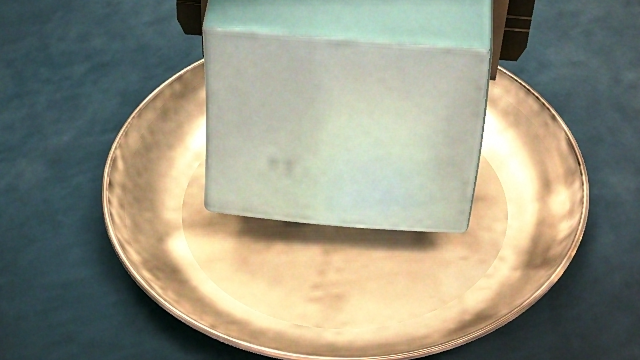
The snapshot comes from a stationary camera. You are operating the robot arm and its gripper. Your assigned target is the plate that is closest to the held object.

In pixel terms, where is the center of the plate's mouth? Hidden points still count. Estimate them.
(344, 175)
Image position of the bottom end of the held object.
(341, 139)
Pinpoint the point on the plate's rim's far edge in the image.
(345, 30)
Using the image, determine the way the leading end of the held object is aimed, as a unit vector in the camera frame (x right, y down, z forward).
[-0.03, 0.69, 0.72]
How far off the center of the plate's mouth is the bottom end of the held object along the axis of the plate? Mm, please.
5.1 mm
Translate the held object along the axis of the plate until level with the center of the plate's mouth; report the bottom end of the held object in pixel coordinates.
(341, 152)
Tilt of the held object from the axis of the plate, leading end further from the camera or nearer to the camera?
further
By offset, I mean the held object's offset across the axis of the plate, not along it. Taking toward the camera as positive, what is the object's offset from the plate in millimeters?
-9.6 mm
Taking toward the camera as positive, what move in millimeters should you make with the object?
9.6 mm
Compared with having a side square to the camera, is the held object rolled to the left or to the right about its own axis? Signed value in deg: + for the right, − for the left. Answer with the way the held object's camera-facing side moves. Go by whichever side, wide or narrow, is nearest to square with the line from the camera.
-2.1
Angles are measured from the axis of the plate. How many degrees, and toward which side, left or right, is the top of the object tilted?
2.0 degrees, right
